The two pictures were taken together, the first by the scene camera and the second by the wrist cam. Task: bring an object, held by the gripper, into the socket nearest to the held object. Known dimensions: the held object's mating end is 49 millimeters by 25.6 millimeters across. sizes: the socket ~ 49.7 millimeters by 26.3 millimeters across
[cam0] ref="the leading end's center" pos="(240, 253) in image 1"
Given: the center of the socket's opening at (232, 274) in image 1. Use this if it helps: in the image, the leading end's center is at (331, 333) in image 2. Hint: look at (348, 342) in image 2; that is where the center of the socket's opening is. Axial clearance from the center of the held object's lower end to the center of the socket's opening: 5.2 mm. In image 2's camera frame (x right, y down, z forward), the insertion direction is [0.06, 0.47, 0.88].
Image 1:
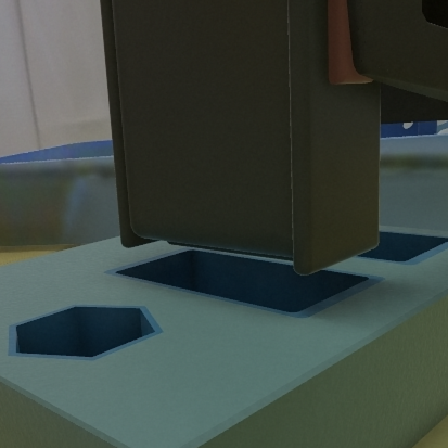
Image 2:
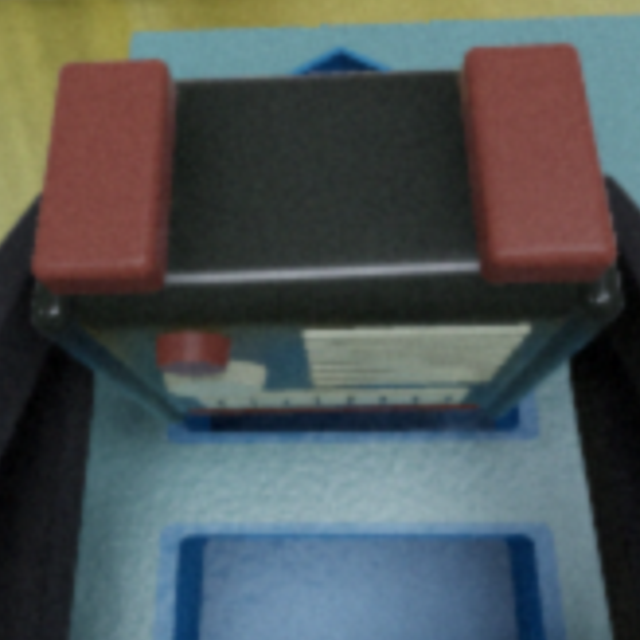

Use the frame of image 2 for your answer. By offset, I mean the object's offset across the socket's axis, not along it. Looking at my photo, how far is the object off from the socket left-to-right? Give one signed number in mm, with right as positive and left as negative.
-2.6 mm
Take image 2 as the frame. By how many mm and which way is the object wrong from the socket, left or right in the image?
2.6 mm left
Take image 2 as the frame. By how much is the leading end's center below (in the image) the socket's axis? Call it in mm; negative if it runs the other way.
-0.1
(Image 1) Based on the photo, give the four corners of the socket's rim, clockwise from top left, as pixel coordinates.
(112, 272), (191, 249), (371, 277), (295, 313)
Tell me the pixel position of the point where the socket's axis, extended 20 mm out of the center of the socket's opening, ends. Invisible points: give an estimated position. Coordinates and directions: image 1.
(228, 182)
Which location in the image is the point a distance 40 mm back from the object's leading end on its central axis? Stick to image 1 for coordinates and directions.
(231, 53)
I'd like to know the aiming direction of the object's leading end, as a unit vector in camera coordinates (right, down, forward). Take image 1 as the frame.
[0.08, 0.97, 0.23]
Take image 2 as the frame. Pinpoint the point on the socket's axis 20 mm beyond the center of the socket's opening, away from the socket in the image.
(347, 306)
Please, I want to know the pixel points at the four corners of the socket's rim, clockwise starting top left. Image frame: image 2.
(195, 263), (500, 257), (520, 430), (185, 433)
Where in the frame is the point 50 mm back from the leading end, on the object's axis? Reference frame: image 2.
(321, 212)
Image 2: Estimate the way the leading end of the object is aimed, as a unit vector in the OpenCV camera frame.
[0.06, 0.46, 0.89]
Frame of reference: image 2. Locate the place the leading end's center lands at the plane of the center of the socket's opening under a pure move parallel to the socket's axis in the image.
(332, 341)
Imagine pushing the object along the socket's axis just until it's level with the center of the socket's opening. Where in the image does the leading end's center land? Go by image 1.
(241, 276)
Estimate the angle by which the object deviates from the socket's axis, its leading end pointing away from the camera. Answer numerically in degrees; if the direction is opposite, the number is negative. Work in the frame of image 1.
-1
